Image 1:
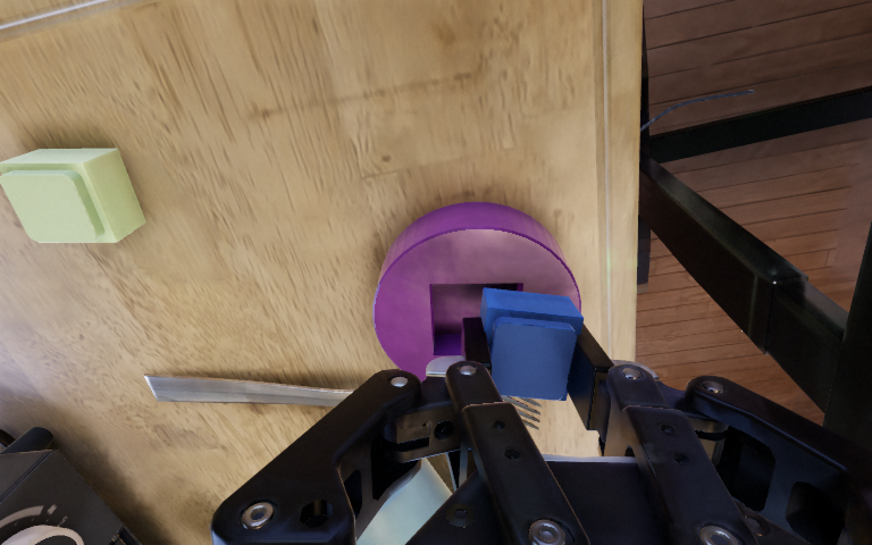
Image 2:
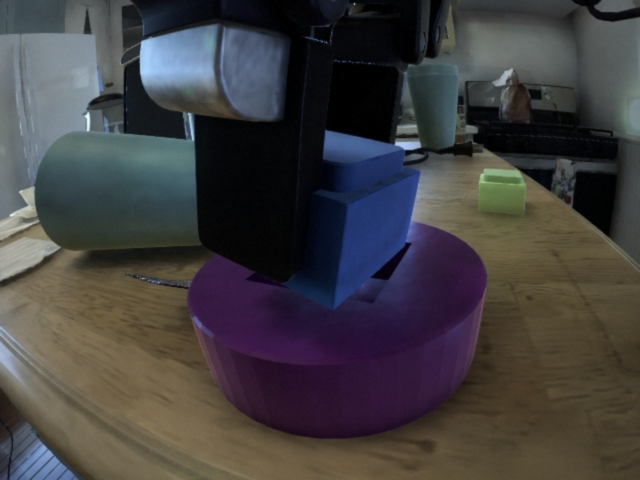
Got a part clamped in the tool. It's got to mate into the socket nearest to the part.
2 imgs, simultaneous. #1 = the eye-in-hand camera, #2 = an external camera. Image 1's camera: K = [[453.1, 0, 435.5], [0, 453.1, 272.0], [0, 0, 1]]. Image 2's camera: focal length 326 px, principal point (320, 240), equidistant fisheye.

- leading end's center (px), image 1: (519, 331)
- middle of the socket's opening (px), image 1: (475, 321)
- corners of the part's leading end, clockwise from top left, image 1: (483, 287), (569, 295), (553, 373), (472, 365)
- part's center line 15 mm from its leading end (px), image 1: (526, 350)
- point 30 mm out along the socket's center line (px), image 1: (479, 373)
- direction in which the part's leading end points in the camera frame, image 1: [0.02, -0.31, 0.95]
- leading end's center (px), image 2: (313, 246)
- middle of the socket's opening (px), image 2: (334, 260)
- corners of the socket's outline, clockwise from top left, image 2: (244, 279), (310, 233), (411, 242), (374, 303)
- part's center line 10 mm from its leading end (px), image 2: (317, 205)
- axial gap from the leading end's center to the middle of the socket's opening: 11 mm
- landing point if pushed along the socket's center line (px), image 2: (318, 289)
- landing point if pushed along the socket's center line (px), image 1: (516, 314)

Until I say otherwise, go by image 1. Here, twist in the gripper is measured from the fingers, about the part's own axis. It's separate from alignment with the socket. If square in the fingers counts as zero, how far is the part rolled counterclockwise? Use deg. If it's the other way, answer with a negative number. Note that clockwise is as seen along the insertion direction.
-5

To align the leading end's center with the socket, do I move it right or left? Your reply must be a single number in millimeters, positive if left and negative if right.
16

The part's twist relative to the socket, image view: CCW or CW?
CW

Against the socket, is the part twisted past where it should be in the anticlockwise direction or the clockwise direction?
clockwise

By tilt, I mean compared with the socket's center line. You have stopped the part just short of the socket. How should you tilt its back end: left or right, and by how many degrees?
Left, 3°

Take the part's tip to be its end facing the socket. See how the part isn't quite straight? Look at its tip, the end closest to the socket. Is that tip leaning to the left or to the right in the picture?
Left

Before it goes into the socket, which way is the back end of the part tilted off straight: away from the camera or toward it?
The back end is tilted 12° toward the camera.

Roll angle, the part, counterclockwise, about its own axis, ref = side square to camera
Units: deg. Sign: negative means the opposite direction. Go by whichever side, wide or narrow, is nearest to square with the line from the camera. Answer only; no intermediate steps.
-27

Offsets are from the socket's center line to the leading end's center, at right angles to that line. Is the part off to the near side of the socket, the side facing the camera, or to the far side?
near

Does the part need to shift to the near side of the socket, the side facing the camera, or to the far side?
far

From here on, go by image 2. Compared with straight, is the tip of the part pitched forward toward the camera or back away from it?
The tip is pitched back away from the camera.

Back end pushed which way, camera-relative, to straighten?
Away from the camera.

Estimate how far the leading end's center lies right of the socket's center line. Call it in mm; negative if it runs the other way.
-5
